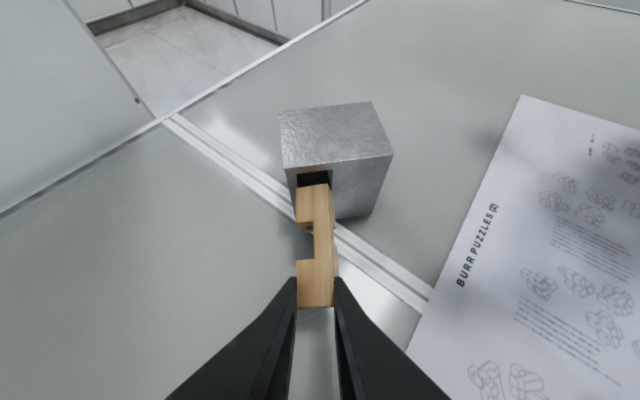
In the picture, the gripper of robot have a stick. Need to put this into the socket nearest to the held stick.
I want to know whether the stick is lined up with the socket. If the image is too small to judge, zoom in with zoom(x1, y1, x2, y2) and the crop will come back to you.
zoom(210, 120, 410, 320)
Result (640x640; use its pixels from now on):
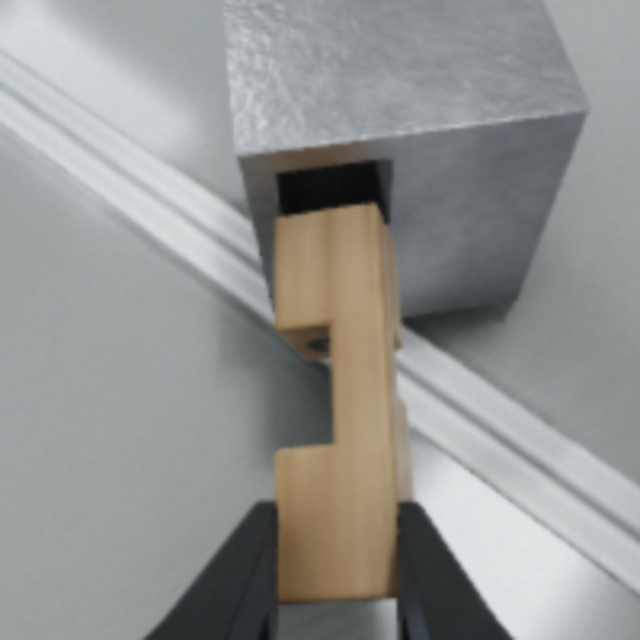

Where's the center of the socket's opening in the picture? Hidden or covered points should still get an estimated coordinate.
(335, 201)

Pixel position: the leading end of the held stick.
(337, 230)

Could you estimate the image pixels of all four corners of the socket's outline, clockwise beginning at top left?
(271, 173), (393, 157), (389, 226), (283, 240)

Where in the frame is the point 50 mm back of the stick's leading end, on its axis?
(348, 515)

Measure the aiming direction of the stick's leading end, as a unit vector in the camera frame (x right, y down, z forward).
[-0.04, -0.90, 0.43]

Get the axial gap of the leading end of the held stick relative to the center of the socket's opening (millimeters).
3 mm

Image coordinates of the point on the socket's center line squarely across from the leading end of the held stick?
(337, 214)

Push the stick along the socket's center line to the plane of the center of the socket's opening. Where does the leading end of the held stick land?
(335, 218)

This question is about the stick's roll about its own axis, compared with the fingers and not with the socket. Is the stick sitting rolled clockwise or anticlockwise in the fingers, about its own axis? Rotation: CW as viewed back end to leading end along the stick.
Anticlockwise

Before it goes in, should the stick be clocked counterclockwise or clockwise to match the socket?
clockwise

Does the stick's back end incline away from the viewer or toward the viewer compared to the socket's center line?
Away

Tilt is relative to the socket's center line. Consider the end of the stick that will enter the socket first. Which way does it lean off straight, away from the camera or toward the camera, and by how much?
Toward the camera, 6°

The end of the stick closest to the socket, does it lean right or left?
It leans right.

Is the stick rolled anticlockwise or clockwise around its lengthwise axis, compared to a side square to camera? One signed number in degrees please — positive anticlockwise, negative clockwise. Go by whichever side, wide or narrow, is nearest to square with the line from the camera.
13

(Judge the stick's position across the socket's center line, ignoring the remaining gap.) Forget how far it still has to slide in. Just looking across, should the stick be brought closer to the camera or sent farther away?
closer

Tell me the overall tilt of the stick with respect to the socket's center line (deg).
9°

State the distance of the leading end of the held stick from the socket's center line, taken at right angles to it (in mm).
5 mm
